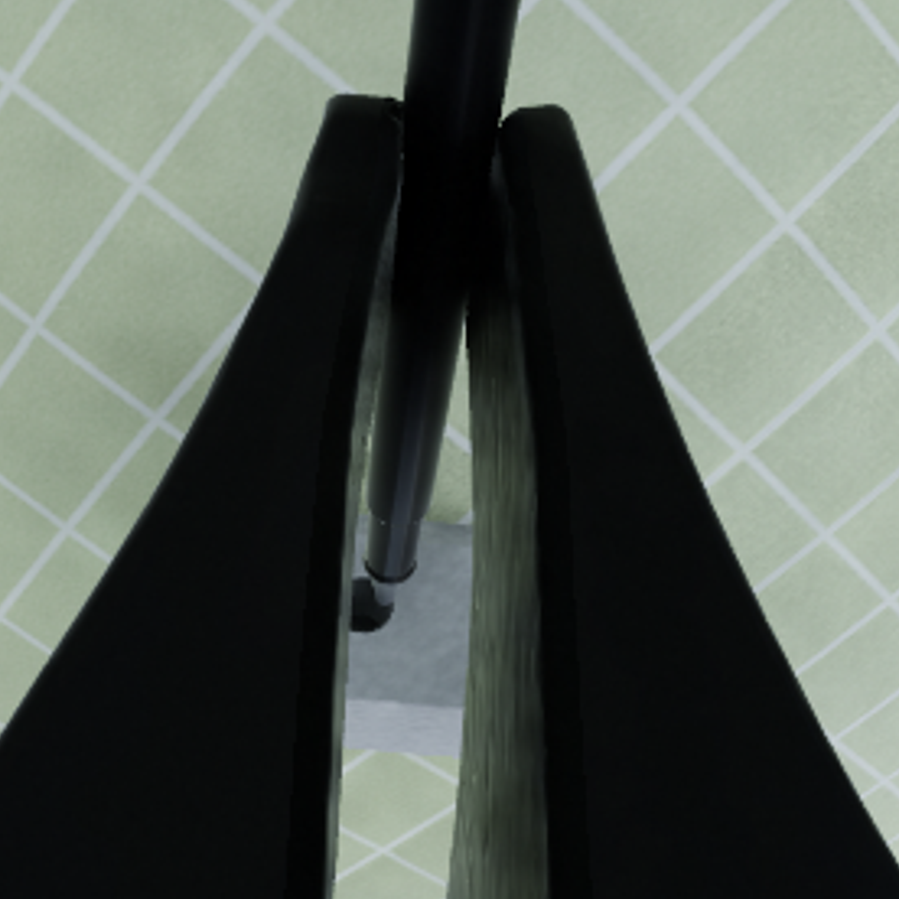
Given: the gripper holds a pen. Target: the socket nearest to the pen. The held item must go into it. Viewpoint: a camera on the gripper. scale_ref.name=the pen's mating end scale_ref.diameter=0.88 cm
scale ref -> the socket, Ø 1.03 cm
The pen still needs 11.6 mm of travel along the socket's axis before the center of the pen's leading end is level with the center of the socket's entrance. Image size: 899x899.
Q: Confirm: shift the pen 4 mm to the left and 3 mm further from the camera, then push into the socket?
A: Yes. It's already straight, so go ahead.
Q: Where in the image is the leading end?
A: [384, 597]
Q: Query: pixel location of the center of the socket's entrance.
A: [363, 604]
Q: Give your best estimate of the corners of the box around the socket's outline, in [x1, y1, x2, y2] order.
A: [335, 579, 390, 630]
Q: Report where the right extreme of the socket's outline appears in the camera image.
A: [390, 608]
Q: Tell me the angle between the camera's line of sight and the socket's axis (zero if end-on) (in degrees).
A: 22°
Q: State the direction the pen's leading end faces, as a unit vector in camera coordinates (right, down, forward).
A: [-0.07, 0.57, 0.82]
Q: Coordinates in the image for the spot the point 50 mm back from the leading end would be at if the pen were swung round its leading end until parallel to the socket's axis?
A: [409, 450]
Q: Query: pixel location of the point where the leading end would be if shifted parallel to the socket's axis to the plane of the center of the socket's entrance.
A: [380, 620]
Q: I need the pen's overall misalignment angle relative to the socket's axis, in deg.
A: 1°
